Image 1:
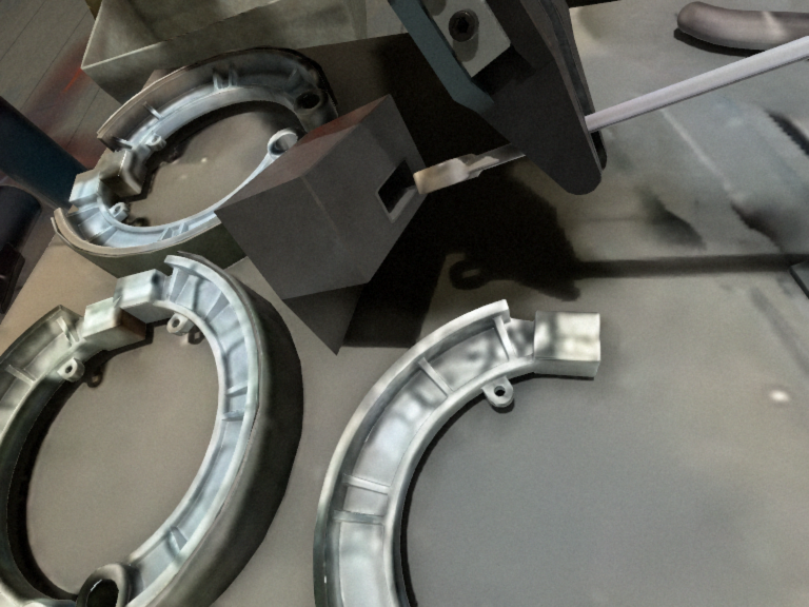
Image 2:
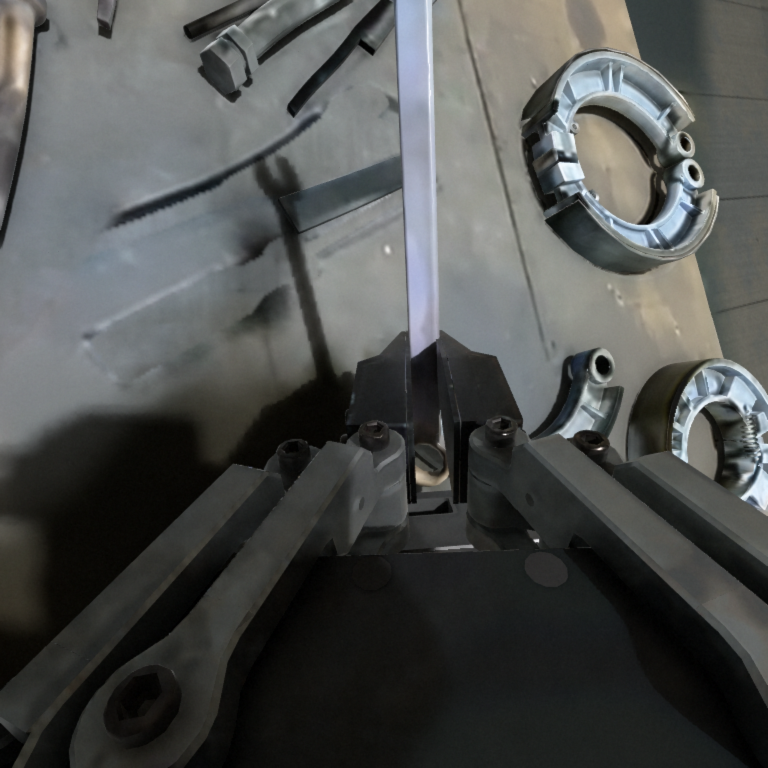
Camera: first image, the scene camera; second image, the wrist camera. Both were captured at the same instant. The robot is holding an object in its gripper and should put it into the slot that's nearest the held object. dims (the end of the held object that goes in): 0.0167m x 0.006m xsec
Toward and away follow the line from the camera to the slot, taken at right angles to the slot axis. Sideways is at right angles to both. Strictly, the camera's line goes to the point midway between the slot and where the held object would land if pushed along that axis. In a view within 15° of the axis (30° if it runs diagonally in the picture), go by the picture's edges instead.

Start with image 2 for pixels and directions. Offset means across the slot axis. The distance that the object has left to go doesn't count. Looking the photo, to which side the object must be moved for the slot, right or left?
Left
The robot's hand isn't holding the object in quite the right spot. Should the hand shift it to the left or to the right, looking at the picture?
It should shift it to the left.
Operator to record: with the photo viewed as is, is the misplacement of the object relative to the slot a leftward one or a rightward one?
Rightward
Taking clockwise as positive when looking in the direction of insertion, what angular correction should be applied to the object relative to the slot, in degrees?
-21°
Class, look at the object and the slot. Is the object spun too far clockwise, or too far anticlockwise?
clockwise
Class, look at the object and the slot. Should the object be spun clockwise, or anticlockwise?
anticlockwise
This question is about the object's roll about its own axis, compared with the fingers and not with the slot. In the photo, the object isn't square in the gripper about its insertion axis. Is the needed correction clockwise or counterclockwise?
Counterclockwise
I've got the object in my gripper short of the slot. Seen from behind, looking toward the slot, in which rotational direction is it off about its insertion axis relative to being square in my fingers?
Clockwise
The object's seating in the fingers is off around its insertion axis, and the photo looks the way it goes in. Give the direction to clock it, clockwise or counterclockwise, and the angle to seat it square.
counterclockwise, 16°
